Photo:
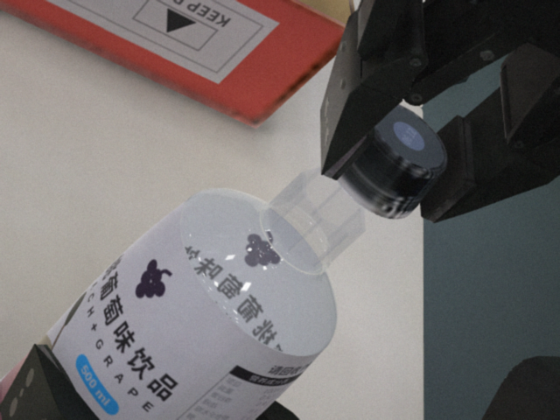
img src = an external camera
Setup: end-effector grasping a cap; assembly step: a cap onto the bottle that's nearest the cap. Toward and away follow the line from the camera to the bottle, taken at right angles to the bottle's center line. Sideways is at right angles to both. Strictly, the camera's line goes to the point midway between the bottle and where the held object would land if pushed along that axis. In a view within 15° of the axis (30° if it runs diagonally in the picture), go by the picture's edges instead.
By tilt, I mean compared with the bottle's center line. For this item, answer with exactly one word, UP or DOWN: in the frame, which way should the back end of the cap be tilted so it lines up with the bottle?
DOWN
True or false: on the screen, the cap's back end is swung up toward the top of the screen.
True
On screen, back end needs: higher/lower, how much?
Lower, 5.3°
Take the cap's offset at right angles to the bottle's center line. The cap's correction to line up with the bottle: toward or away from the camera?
Toward
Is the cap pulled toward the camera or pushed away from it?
pushed
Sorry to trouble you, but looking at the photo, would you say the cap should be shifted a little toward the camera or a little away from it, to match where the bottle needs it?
toward
